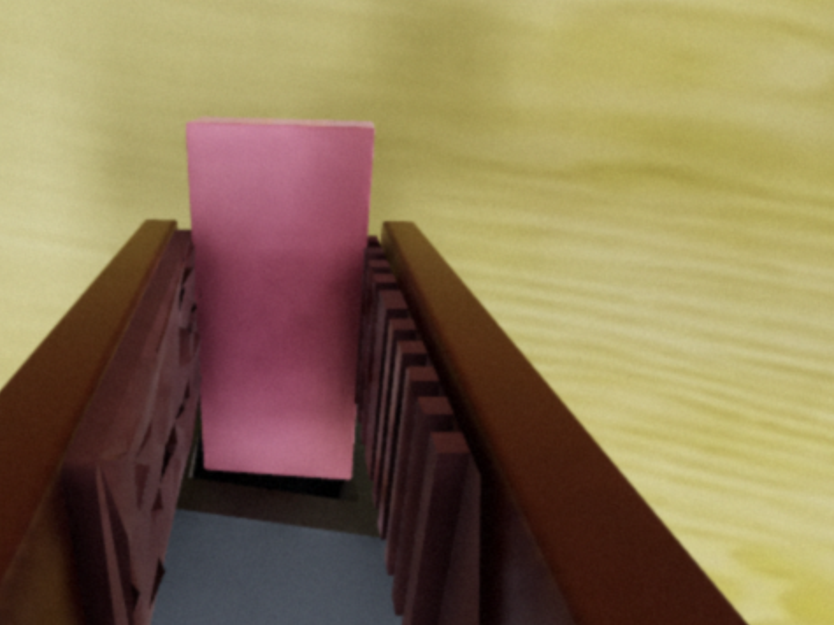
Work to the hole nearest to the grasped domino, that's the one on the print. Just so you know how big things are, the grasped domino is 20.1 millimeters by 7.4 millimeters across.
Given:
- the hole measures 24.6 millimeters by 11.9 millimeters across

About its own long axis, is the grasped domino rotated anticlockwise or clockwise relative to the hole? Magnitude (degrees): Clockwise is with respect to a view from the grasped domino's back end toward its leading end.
clockwise, 6 degrees

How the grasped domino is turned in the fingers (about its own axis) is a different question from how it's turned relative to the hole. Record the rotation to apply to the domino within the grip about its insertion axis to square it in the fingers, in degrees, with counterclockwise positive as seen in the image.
+7°

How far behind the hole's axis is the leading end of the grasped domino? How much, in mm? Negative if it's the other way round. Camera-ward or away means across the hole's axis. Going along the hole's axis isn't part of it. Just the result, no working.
-4.6

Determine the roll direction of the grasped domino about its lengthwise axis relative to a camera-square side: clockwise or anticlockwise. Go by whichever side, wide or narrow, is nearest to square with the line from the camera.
clockwise
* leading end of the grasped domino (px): (280, 459)
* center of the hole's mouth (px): (275, 464)
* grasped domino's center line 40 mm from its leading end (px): (282, 169)
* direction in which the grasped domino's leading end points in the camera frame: [-0.02, 0.91, 0.41]
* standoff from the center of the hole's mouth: 4.4 mm
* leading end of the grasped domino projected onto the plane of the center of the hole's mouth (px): (274, 483)
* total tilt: 10 degrees
